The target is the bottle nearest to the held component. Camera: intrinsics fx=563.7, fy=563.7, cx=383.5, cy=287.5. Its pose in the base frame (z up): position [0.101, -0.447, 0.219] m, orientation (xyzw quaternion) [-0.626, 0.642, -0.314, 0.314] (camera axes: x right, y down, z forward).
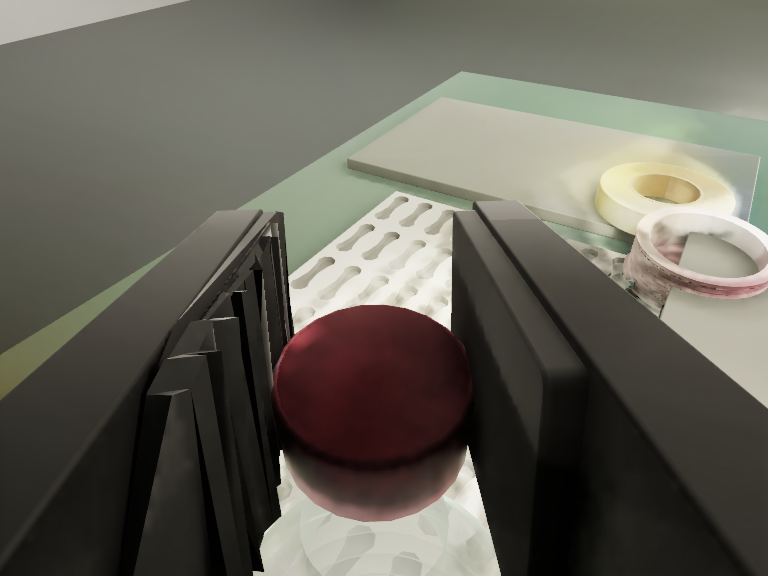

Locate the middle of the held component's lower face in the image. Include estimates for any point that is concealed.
(375, 435)
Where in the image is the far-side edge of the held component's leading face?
(372, 363)
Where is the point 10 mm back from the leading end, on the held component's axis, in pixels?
(373, 391)
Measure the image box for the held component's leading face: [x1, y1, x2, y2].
[283, 363, 467, 525]
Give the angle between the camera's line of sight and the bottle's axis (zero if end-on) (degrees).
31
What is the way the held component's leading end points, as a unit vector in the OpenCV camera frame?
[0.01, 0.73, 0.69]
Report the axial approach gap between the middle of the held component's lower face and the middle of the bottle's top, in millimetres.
14.0
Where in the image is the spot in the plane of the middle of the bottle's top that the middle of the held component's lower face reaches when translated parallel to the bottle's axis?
(377, 493)
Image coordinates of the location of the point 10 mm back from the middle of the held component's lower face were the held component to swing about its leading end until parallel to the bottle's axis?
(373, 385)
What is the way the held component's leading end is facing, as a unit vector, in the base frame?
[0.10, 0.00, -0.99]
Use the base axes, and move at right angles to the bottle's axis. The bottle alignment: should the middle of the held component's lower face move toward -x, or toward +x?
-x
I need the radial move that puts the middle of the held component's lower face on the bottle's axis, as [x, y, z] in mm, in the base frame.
[-3.9, 0.5, 0.0]
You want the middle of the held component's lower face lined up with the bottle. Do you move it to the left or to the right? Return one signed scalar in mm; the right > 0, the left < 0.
-0.6
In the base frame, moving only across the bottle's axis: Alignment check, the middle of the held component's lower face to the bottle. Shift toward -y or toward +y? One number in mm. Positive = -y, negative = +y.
-0.5
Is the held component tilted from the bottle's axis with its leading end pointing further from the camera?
Yes
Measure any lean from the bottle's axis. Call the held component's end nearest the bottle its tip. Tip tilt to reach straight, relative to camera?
6° toward the camera.
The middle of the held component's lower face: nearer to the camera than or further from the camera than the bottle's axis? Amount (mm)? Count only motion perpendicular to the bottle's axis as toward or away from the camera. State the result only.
3.9 mm further
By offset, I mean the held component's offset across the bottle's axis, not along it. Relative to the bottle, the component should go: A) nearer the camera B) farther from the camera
A
